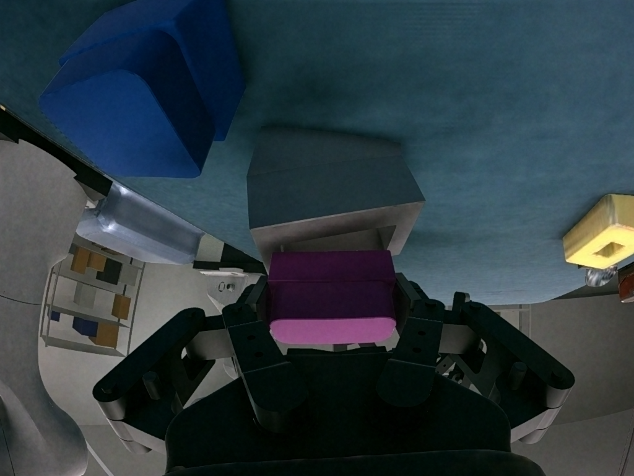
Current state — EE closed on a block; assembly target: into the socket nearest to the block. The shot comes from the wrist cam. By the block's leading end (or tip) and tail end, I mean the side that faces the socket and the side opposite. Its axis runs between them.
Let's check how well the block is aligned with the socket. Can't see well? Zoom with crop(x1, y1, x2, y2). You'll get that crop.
crop(240, 160, 500, 420)
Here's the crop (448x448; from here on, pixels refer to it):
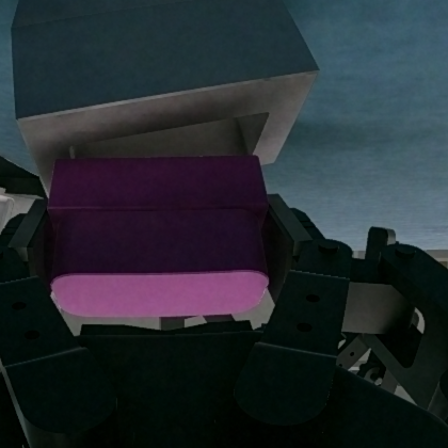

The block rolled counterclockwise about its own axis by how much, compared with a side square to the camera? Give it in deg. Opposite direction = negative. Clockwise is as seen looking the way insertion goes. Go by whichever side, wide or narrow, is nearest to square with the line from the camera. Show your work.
Across its leading end, its midline runs from [61, 189] to [251, 186]
Square to the camera, that would run from [61, 191] to [252, 184]
So it's rolled about 1° clockwise
Answer: -1

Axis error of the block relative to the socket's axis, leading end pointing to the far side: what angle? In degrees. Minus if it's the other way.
16

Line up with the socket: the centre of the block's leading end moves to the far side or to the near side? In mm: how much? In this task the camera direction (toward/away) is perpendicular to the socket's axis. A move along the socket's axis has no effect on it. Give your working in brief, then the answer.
Leading end at [156, 188], socket at [170, 154]
Gap along the axis ≈ 10.4 mm
Pushed straight in, it lands at [150, 160]
Its miss has a component of 1.4 px to the far side
Scale that way ≈ 1.37 px/mm
Offset = 1.4 / 1.37 = 1.0 mm
Answer: 1.0 mm to the near side

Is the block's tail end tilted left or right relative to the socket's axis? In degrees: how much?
9° left

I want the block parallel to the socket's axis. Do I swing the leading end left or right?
left

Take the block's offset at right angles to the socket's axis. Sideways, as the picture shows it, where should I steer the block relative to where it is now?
Further right

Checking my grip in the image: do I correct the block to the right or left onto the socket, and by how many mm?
Right, 6.9 mm

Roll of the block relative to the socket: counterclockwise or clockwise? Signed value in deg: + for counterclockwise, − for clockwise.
0
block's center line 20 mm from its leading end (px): [158, 240]
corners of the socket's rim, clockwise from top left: [67, 146], [270, 111], [250, 160], [79, 191]
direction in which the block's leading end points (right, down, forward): [0.01, -0.71, 0.71]
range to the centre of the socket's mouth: 15.7 cm
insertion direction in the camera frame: [-0.19, -0.84, 0.51]
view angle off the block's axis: 51°
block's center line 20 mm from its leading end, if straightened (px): [170, 246]
